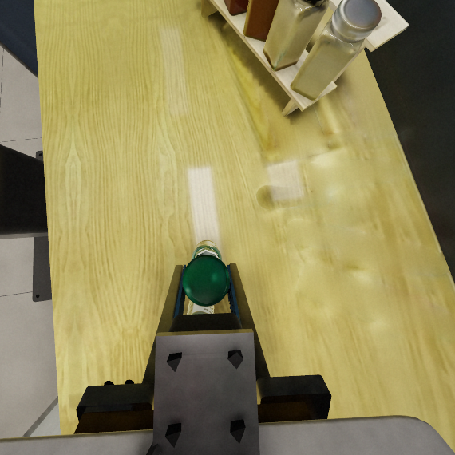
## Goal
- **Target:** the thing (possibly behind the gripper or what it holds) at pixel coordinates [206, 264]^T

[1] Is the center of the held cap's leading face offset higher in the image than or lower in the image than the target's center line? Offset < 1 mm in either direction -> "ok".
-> Lower

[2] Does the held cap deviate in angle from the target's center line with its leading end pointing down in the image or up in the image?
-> Down

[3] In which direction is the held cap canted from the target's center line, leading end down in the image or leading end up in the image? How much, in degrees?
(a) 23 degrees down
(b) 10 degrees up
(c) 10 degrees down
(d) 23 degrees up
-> a
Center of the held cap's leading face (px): (206, 283)
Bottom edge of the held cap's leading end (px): (206, 307)
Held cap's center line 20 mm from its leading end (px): (206, 279)
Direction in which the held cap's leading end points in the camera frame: [-0.03, 0.54, 0.84]

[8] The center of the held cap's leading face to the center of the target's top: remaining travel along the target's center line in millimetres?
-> Hard to tell from nearly end-on: probably 24 to 47 mm. A look from the side would help.
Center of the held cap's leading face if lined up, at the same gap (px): (206, 272)
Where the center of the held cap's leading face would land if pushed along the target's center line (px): (206, 273)
